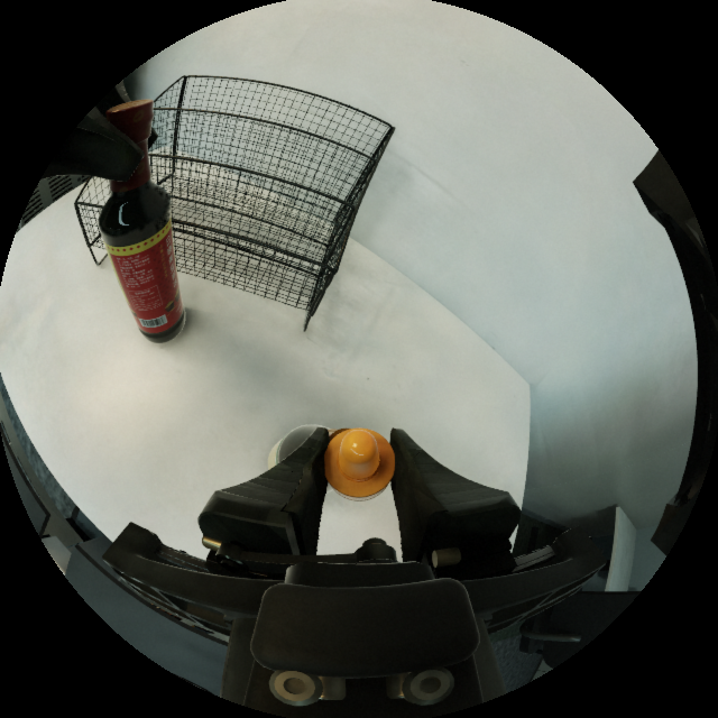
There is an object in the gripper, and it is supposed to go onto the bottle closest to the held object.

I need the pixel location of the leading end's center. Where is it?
(359, 469)
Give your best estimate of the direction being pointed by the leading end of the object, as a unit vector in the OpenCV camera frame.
[0.00, 0.58, 0.82]
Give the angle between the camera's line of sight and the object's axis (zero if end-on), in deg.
10
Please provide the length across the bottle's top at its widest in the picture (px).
48
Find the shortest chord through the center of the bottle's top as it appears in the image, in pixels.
44
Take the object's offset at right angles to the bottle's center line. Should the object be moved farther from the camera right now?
Yes
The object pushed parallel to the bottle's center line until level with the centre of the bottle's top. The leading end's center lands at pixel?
(349, 470)
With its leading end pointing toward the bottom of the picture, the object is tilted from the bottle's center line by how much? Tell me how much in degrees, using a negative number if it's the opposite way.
12
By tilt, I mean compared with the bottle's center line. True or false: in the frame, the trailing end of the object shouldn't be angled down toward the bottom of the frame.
False
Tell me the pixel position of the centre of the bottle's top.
(348, 451)
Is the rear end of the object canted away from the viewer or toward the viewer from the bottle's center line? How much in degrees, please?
23 degrees toward
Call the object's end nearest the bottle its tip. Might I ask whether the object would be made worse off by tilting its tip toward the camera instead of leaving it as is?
No
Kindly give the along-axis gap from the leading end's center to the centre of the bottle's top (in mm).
11.6
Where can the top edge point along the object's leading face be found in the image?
(353, 439)
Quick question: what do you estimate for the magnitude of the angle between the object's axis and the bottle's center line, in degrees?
26
